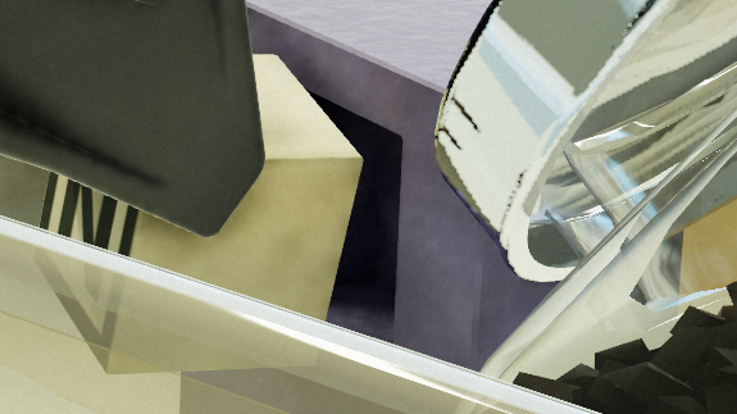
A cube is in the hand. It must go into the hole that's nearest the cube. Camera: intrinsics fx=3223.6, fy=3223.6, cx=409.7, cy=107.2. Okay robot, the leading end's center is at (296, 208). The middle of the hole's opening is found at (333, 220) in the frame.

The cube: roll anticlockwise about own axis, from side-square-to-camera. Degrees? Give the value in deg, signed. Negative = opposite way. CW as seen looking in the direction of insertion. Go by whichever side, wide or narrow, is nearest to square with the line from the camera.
-29
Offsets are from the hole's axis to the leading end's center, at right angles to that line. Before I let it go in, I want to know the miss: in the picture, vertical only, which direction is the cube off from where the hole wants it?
Up
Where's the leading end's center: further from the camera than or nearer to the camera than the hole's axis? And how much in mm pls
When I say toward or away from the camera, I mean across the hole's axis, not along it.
Further, 0.5 mm
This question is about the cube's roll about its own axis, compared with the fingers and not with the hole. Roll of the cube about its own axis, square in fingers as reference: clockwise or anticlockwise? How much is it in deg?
Clockwise, 1°
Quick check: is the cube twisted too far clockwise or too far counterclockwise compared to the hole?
clockwise
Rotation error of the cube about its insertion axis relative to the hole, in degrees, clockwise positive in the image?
+12
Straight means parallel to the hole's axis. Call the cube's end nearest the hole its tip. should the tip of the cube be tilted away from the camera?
yes
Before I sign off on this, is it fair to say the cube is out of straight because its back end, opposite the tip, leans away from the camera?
Yes
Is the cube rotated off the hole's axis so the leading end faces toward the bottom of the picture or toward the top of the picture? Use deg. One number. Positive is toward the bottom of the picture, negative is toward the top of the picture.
7
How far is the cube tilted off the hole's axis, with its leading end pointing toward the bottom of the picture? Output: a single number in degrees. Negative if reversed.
7
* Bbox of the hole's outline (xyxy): [269, 75, 403, 369]
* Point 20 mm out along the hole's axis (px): (203, 241)
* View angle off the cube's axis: 64°
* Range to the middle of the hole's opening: 42.5 cm
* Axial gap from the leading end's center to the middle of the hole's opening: 5.0 mm
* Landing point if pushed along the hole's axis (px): (329, 203)
